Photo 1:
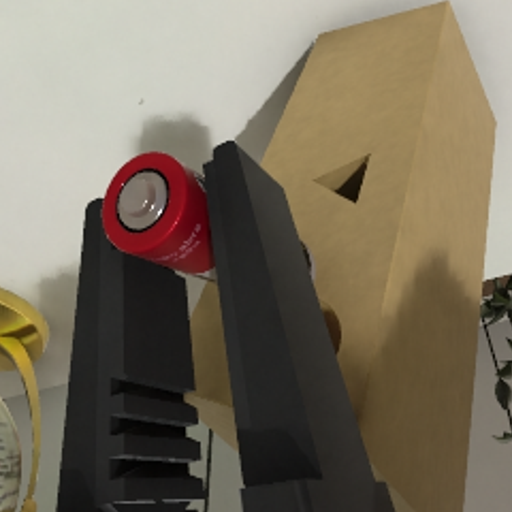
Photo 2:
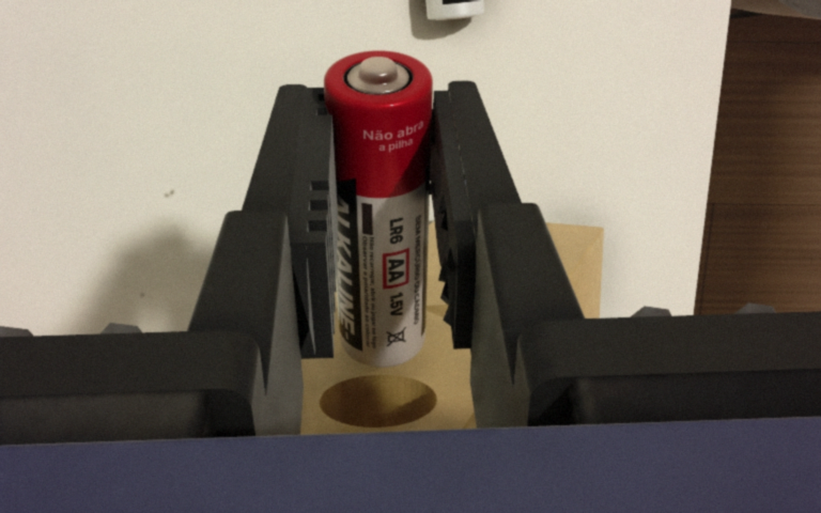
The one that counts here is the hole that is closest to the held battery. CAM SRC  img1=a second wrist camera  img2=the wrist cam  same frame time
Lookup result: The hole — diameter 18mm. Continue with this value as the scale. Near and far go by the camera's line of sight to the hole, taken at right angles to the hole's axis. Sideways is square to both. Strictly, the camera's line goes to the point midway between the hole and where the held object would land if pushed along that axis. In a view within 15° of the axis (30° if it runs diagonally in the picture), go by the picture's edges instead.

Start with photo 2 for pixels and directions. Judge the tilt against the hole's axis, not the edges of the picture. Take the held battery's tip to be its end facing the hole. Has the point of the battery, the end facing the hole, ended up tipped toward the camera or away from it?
Away from it
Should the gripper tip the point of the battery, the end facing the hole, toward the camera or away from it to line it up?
Toward the camera
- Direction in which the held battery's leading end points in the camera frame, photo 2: [-0.01, 0.75, 0.67]
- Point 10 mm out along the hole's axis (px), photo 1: (271, 309)
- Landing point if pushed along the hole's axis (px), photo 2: (383, 367)
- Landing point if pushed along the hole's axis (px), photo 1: (295, 285)
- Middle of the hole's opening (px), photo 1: (295, 338)
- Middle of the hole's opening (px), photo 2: (378, 399)
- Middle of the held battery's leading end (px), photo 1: (283, 270)
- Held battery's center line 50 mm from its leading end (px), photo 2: (377, 68)
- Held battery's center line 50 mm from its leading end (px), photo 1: (136, 196)
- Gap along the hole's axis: 5.3 mm
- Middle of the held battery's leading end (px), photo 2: (382, 337)
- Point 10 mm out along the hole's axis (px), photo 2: (376, 339)
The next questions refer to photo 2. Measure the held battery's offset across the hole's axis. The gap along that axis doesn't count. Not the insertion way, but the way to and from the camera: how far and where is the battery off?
11.6 mm too far from the camera
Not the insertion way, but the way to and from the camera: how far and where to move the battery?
11.6 mm closer to the camera
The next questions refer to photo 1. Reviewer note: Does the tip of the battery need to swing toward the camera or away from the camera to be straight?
The tip needs to swing 22° toward the camera.
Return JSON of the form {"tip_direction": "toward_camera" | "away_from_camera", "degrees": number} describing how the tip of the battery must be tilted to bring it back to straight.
{"tip_direction": "toward_camera", "degrees": 22}
